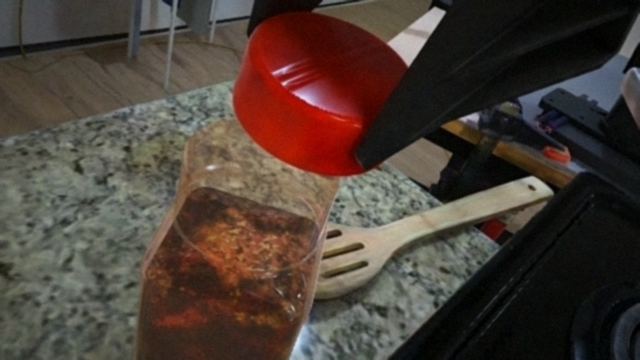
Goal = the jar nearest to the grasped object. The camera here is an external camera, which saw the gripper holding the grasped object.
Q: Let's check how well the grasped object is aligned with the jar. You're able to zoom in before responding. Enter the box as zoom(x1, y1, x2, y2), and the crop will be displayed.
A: zoom(50, 0, 390, 340)
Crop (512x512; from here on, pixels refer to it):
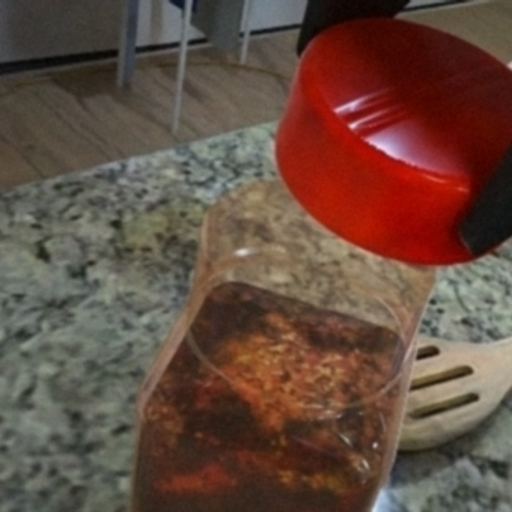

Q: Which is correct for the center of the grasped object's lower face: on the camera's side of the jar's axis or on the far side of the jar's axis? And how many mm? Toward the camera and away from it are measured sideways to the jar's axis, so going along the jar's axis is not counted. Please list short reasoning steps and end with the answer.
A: Lower end at (400, 171), jar at (323, 244)
Gap along the axis ≈ 11.3 mm
Pushed straight on, it lands at (387, 211)
Its miss has a component of 50.1 px away from the camera
Scale that way ≈ 2.57 px/mm
Offset = 50.1 / 2.57 = 19.5 mm
So: far side, 19.5 mm

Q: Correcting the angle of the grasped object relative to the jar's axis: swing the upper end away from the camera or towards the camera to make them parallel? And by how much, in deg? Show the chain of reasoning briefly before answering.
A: Lower end at (400, 171)
20 mm back along its center line: (429, 100)
If it were straight, that would be at (425, 92)
The difference has a component of 5.4 px towards the camera
At about 2.07 px/mm, that's 5.4 / 2.07 = 2.6 mm
Its upper end leans asin(2.6 / 20) = 7° that way, so its lower end points away from the camera
So: away, 7°

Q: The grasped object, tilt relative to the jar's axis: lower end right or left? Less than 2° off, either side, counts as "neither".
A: left
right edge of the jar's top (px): (438, 278)
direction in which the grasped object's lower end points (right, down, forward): [-0.31, 0.65, 0.69]
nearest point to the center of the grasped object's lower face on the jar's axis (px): (334, 201)
